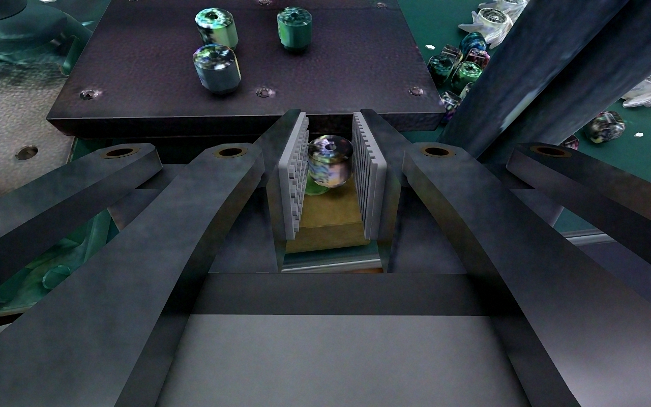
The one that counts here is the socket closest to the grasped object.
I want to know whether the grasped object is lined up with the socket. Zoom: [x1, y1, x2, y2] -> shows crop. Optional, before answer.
[270, 110, 420, 260]
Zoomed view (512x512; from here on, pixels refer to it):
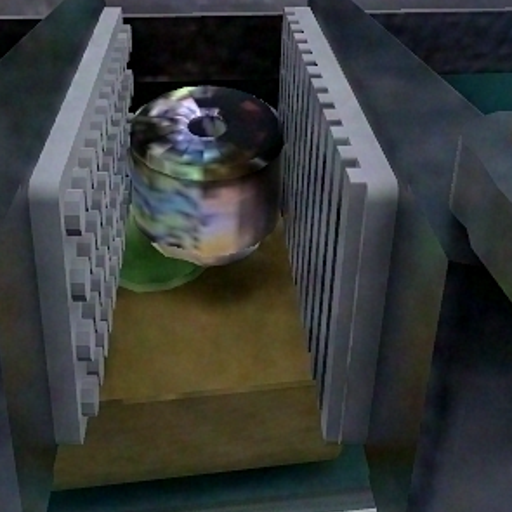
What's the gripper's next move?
Swing the grasped object's rear end 5.6° right and 15.3° closer to the camera, pivoting on its bottom. Move the grasped object 9 mm left and 4 mm farther from the camera. Then push it straight in.
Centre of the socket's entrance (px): (142, 217)
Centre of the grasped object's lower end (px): (205, 234)
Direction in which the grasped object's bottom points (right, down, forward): [0.01, 0.69, 0.73]
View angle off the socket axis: 34.4°
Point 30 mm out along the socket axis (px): (149, 56)
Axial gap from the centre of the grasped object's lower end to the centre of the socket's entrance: 4 mm
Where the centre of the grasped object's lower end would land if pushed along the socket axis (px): (203, 251)
